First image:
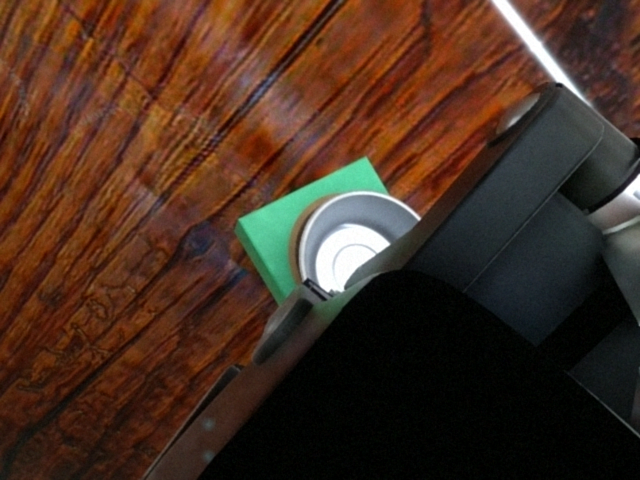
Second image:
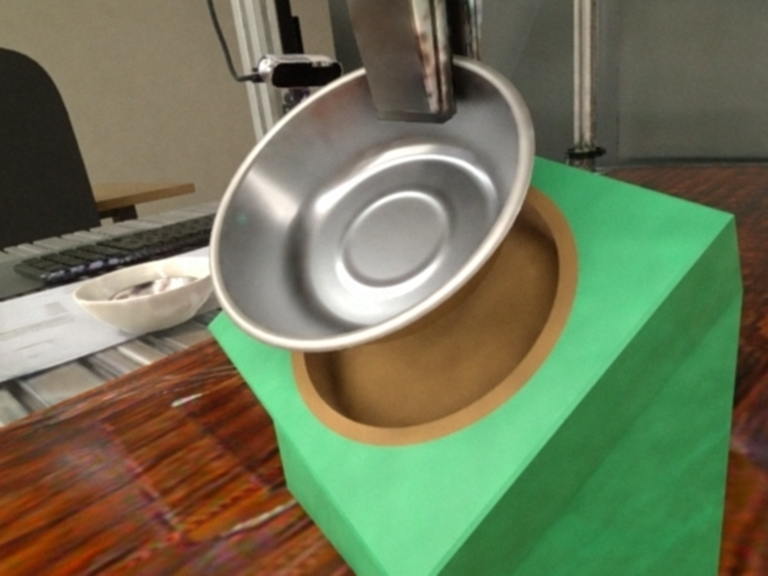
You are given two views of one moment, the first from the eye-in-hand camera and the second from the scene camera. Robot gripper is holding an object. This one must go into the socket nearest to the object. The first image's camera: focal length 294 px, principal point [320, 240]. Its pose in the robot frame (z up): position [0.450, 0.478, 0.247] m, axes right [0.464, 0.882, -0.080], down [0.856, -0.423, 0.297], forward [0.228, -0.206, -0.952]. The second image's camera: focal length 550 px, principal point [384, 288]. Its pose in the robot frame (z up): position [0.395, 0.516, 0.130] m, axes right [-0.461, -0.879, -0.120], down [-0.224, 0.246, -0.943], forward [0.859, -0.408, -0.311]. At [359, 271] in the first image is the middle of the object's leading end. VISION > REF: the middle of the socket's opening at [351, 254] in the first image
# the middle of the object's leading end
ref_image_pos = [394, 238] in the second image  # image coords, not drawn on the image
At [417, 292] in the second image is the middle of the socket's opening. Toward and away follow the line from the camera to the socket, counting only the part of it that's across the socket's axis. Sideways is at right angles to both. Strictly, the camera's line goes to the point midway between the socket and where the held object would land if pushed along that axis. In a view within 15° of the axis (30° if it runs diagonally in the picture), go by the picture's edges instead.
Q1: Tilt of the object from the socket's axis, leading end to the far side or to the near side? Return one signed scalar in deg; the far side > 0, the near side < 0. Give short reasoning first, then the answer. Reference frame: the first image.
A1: If it were straight, the object would be seen about 29° from end-on
It's seen about 28° from end-on
Its back end leans 29 - 28 = 1° to the near side, so its leading end points to the far side
Answer: +1
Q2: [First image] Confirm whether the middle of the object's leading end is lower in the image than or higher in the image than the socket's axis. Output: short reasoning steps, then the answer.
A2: Leading end at [359, 271], socket at [351, 254]
Gap along the axis ≈ 9.1 mm
Pushed straight in, it lands at [351, 273]
Its miss has a component of 17.9 px toward the bottom of the picture
Scale that way ≈ 1.75 px/mm
Offset = 17.9 / 1.75 = 10.2 mm
Answer: lower
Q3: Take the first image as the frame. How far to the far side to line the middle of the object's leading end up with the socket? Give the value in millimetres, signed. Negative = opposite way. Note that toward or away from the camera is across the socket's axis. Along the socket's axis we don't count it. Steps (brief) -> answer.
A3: The first image: leading end at [359, 271], socket at [351, 254]
The second image: leading end at [394, 238], socket at [417, 292]
Let g be the gap along the axis, d the offset away from the first image's camera, and s the offset downward in the first image
s ≈ 10.2 mm
In the first image it looks 0.7 mm out along the axis: 0.47 g + 0.88 d - 0.06 s = 0.7
In the second image it looks 13.4 mm out along the axis: 0.71 g + 0.05 d + 0.71 s = 13.4
Solving: g = 8.9 mm, d = -3.3 mm
Answer: +3.3
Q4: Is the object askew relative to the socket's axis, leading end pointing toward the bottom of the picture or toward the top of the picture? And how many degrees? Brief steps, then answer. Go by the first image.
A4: Leading end at [359, 271]
10 mm back along its center line: [367, 266]
If it were straight, that would be at [368, 269]
The difference has a component of 2.5 px toward the top of the picture
At about 1.97 px/mm, that's 2.5 / 1.97 = 1.3 mm
Its back end leans asin(1.3 / 10) = 7° that way, so its leading end points toward the bottom of the picture
Answer: down, 7 degrees
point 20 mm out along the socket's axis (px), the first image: [368, 248]
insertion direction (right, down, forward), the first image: [-0.35, 0.21, 0.91]
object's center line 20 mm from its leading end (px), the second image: [355, 188]
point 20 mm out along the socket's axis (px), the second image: [374, 242]
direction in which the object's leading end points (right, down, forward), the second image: [0.43, 0.48, 0.77]
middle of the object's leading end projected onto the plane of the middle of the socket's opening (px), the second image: [412, 260]
